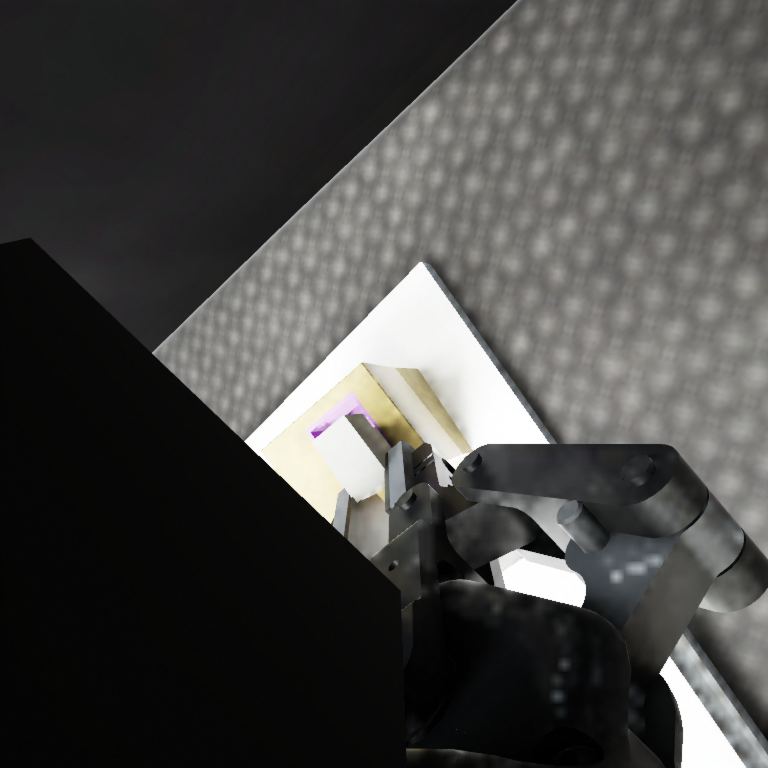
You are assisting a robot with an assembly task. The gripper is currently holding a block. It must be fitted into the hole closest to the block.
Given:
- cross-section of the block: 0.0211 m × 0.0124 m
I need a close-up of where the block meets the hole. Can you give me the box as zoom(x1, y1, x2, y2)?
zoom(300, 310, 560, 570)
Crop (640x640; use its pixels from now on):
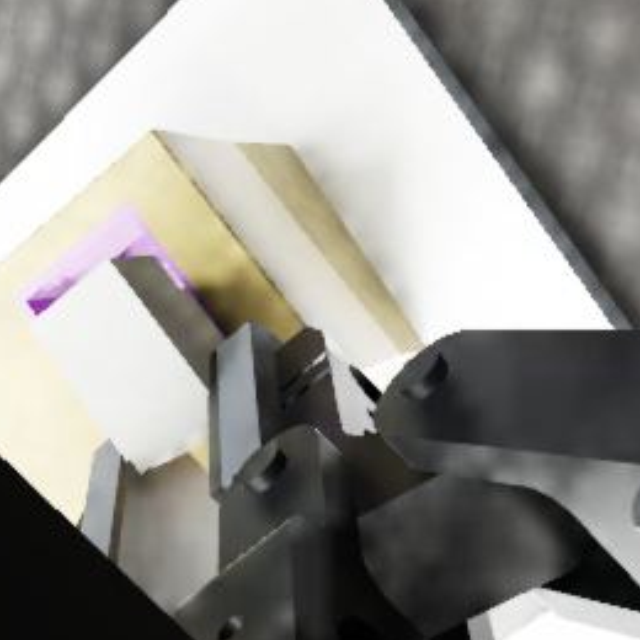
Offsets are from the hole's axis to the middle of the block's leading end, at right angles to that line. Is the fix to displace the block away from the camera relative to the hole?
Yes
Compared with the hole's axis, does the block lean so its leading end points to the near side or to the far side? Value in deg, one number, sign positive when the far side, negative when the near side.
0
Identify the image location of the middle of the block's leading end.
[192, 347]
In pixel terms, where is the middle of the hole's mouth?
[138, 340]
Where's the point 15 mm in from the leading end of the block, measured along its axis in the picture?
[154, 358]
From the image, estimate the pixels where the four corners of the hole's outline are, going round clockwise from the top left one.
[25, 301], [128, 212], [256, 380], [148, 468]
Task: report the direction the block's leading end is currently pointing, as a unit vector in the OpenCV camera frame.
[0.29, 0.01, 0.96]
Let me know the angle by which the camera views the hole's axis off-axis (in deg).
20°
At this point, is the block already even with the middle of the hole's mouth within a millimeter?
Yes
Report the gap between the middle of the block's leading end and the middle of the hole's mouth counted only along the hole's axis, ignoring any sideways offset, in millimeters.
0.7 mm
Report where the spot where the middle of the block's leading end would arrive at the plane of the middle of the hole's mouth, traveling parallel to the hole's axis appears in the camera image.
[194, 347]
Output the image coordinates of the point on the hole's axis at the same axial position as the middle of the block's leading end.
[136, 340]
